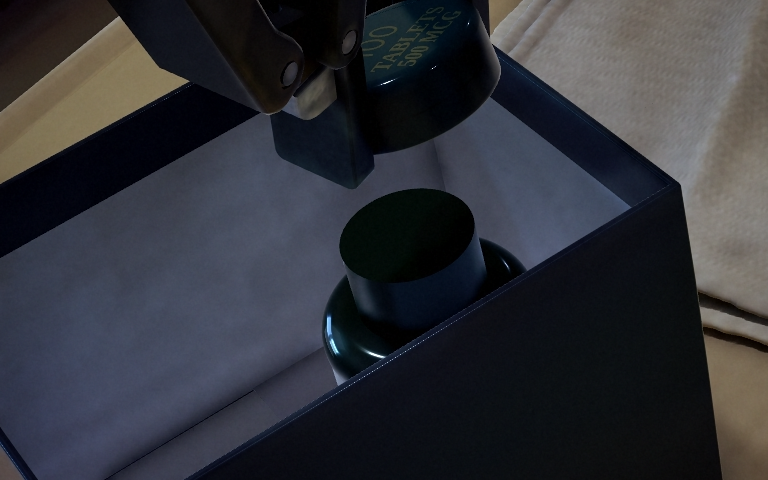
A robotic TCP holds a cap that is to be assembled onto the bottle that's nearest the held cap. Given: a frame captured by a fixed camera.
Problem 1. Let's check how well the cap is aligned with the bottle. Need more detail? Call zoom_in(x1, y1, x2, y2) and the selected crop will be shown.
zoom_in(270, 0, 710, 440)
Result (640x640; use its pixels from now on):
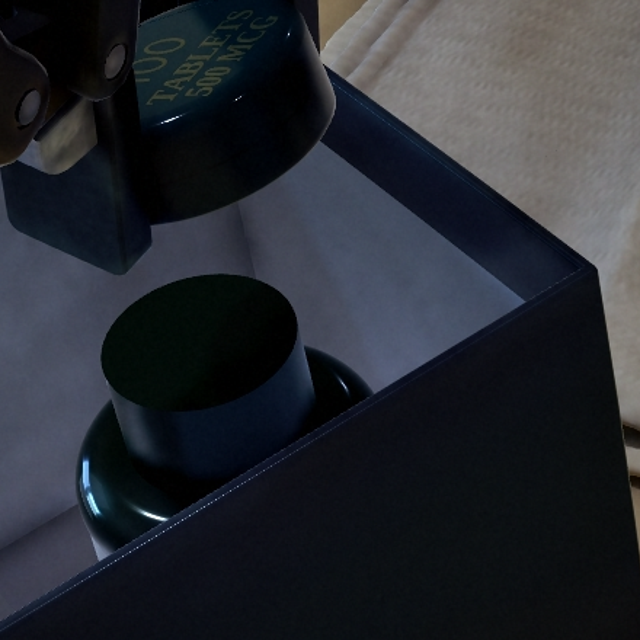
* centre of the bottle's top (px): x=198, y=340
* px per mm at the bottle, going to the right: 6.5
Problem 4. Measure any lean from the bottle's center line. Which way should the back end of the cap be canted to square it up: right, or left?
It should be canted right.
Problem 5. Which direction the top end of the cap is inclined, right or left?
It is inclined to the left.
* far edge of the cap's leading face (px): x=201, y=93
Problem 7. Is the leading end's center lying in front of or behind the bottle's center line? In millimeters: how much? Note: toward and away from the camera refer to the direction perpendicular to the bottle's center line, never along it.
5.5 mm behind
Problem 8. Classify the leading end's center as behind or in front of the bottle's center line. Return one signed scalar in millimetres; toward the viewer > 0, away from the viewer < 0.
-5.5
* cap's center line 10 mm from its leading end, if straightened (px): x=199, y=95
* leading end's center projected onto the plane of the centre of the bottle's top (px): x=252, y=302
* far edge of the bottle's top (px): x=182, y=278
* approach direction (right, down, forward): [0.21, 0.73, 0.65]
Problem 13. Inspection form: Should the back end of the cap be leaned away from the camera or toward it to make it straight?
The back end should be leaned 11° toward the camera.
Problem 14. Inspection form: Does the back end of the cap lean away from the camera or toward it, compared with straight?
The back end leans 11° away from the camera.
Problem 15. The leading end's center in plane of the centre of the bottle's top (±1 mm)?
no
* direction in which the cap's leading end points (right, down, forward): [0.39, 0.78, 0.48]
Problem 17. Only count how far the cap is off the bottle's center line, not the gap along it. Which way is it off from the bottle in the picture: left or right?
Right
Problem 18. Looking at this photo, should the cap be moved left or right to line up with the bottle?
It should be moved left.
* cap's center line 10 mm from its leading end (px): x=187, y=92
